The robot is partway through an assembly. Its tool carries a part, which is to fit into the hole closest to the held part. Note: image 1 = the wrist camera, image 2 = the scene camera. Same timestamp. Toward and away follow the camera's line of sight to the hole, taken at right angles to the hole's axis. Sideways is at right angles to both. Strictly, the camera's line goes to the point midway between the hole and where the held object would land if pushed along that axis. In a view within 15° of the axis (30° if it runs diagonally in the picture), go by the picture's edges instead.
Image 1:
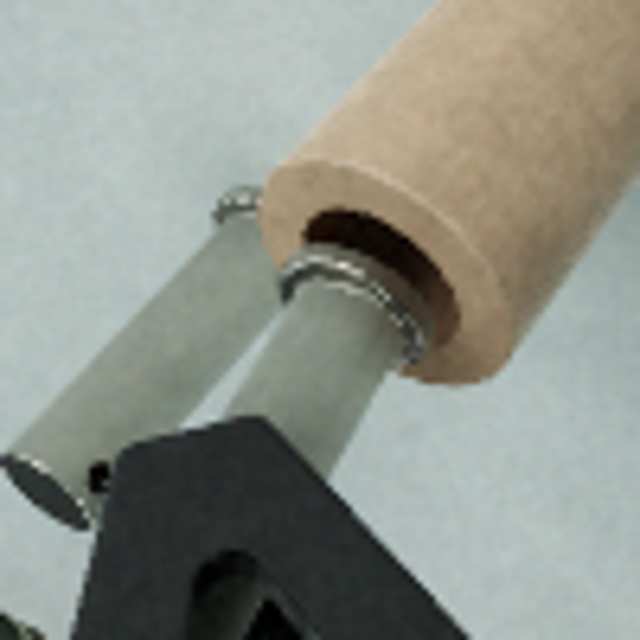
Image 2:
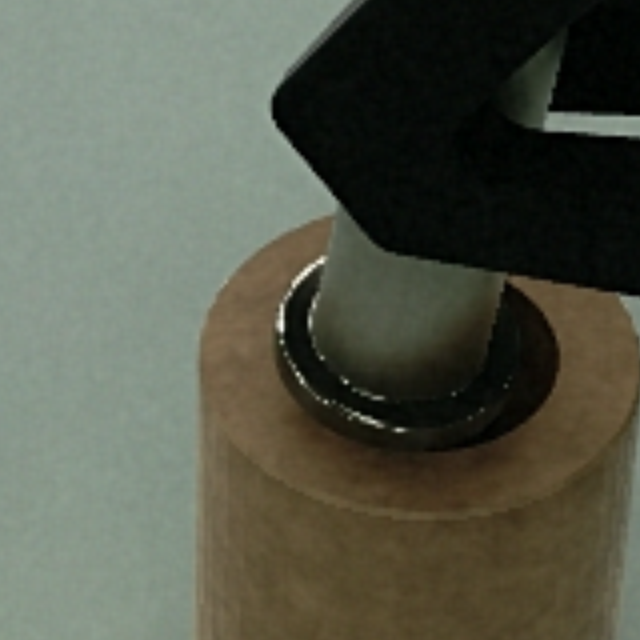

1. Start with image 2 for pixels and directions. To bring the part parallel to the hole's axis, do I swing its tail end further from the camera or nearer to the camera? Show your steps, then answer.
If it were straight, the part would be seen about 45° from end-on
It's seen about 40° from end-on
Its tail end leans 45 - 40 = 5° nearer to the camera, so its leading end points further from the camera
Answer: further
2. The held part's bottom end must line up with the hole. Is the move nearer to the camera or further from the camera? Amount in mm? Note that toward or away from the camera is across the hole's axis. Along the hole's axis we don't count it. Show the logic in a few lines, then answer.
Image 2: leading end at (394, 358), hole at (422, 353)
Image 1: leading end at (361, 298), hole at (380, 280)
Let g be the gap along the axis, d the offset away from image 2's camera, and s the offset to the right in image 2
s ≈ -2.1 mm
In image 2 it looks -0.5 mm out along the axis: 0.71 g + 0.71 d = -0.5
In image 1 it looks 2.8 mm out along the axis: 0.85 g - 0.41 d - 0.32 s = 2.8
Solving: g = 1.5 mm, d = -2.2 mm
Answer: 2.2 mm further
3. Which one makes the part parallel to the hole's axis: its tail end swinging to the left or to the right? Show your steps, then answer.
Leading end at (394, 358)
10 mm back along its center line: (414, 271)
If it were straight, that would be at (399, 260)
The difference has a component of 16.2 px to the right
At about 14.02 px/mm, that's 16.2 / 14.02 = 1.2 mm
Its tail end leans asin(1.2 / 10) = 7° that way, so its leading end points to the left
Answer: left
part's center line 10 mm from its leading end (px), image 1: (320, 370)
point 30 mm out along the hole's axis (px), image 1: (209, 486)
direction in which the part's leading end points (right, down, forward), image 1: [0.40, -0.76, 0.51]
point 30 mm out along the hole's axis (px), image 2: (440, 48)
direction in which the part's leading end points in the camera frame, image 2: [-0.23, 0.62, 0.75]
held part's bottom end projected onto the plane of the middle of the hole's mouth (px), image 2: (393, 372)
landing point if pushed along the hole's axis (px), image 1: (369, 290)
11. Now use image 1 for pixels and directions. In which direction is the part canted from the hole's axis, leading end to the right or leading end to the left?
left
